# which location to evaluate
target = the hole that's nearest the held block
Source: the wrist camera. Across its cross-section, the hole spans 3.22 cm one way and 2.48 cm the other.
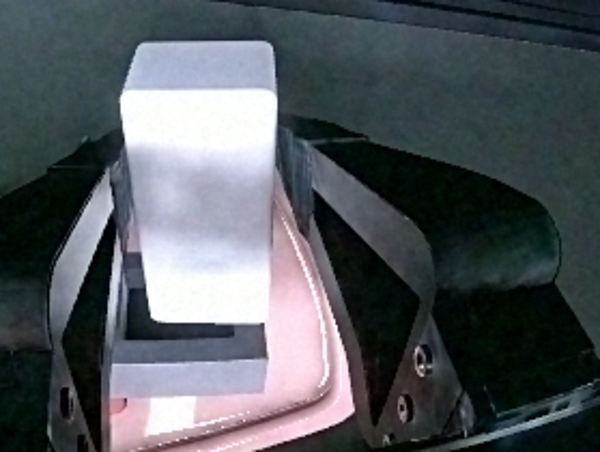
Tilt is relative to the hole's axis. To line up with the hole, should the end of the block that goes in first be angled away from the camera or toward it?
away
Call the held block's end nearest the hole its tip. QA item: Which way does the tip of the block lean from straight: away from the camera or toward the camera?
The tip leans 7° toward the camera.
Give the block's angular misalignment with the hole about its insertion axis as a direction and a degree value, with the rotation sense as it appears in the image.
clockwise 5 deg
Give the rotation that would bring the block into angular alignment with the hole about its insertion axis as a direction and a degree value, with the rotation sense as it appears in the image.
anticlockwise 5 deg
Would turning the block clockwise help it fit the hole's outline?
No.
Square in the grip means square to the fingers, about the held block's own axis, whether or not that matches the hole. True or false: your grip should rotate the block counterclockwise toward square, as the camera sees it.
True
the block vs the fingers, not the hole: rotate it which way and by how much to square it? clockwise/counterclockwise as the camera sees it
counterclockwise, 8°
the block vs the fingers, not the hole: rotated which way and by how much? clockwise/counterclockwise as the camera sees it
clockwise, 8°
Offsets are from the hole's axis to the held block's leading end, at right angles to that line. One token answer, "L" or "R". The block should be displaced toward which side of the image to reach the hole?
L
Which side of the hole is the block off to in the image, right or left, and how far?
Right, 9.8 mm
